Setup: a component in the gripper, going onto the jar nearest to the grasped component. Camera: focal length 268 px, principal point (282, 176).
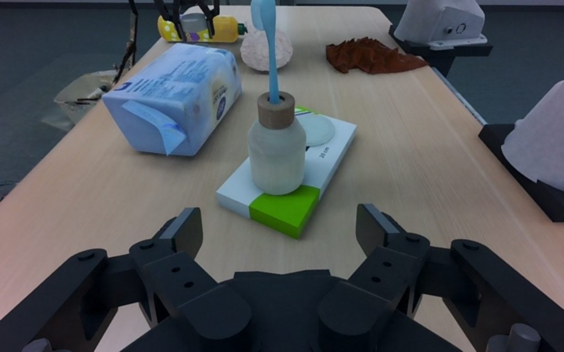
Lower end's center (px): (195, 28)
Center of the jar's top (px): (200, 46)
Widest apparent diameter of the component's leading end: 25 px
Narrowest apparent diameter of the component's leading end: 8 px
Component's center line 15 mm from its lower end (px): (193, 20)
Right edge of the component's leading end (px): (207, 26)
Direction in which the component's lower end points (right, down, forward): [0.05, 0.68, 0.74]
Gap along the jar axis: 36 mm
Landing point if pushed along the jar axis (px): (199, 45)
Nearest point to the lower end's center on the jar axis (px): (196, 29)

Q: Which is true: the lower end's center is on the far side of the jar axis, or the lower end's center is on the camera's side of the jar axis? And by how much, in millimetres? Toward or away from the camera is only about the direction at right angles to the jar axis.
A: Hard to tell from this view: somewhere between 14 mm to the camera's side and 12 mm to the far side. A closer look or another angle would help.

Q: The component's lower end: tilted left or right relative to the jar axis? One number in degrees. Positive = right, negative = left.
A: +3.0
